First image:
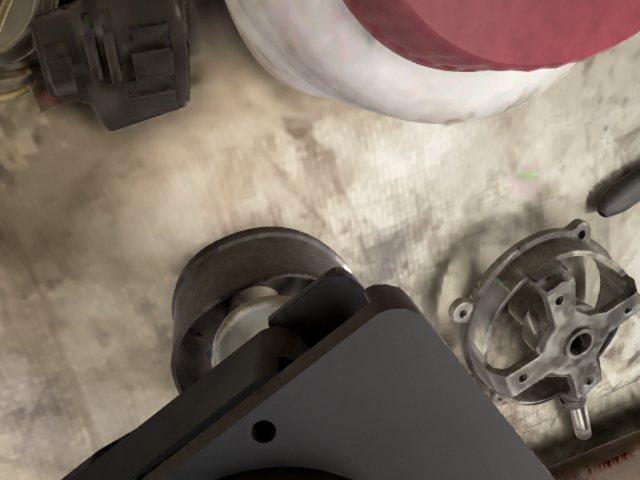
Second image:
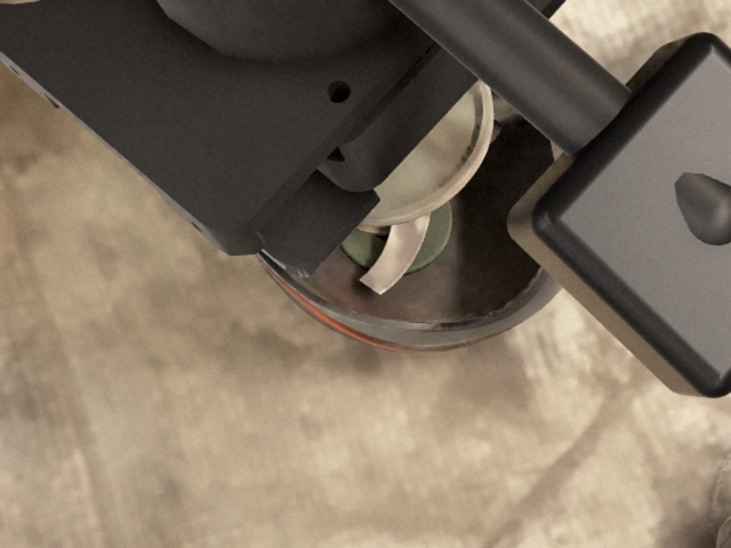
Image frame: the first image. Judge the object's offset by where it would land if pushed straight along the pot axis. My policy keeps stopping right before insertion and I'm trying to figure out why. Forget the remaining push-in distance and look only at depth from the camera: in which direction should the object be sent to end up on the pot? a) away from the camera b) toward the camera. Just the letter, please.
a

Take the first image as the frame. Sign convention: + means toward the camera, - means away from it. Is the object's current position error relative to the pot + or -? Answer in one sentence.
The error is +.

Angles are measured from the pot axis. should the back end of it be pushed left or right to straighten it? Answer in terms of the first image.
right

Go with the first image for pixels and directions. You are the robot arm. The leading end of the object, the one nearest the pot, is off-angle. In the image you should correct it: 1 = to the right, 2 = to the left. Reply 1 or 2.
2
